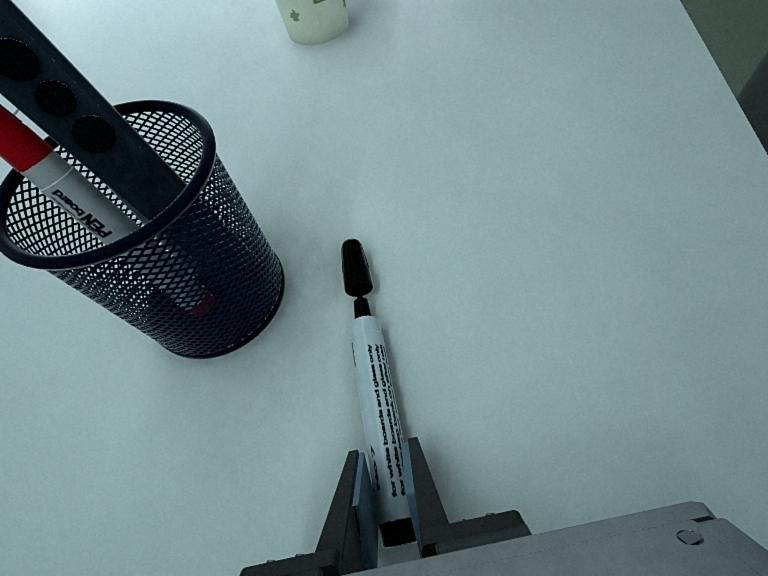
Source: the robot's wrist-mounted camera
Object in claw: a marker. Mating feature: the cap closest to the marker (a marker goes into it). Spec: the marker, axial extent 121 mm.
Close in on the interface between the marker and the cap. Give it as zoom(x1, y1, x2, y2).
zoom(310, 240, 410, 340)
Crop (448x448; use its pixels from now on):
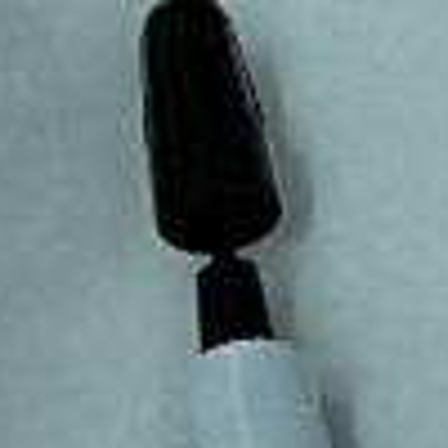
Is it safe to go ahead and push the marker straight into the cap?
Yes. It's lined up and straight, so slide it straight in.
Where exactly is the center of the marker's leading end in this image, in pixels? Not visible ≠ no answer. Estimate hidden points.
(220, 235)
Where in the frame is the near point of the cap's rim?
(215, 191)
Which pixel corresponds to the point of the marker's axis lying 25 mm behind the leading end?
(250, 411)
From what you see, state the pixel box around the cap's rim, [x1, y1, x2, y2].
[166, 190, 274, 250]
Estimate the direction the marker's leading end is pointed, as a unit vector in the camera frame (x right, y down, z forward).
[-0.17, -0.82, 0.55]
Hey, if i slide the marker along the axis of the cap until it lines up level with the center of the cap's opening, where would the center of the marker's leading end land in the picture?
(218, 228)
